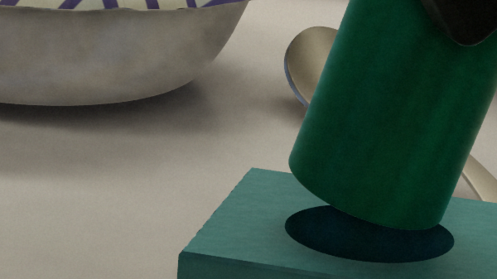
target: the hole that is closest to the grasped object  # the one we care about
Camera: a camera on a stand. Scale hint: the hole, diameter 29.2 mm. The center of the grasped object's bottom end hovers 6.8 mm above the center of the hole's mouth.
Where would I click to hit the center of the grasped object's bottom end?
[364, 189]

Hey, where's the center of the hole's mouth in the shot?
[369, 232]

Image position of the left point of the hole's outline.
[284, 223]

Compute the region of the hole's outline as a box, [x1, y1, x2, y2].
[284, 204, 454, 262]

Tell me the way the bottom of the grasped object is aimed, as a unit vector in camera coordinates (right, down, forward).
[-0.33, 0.88, 0.34]

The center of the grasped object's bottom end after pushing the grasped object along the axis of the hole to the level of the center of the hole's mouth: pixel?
[360, 226]

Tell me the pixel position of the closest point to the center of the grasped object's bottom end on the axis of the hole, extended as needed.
[373, 194]

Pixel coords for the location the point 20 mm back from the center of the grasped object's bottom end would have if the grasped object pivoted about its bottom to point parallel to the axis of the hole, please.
[375, 77]

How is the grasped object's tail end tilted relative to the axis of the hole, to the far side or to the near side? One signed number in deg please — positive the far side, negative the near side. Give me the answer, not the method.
-3.2

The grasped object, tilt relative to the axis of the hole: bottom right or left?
Left

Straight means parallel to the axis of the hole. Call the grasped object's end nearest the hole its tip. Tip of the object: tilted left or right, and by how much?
Left by 15.3°

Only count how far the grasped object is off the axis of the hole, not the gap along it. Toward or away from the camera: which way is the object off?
Away from the camera

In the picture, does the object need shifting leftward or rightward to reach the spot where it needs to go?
It needs shifting rightward.

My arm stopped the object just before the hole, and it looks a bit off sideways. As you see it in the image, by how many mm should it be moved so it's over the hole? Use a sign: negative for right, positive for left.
-1.5 mm
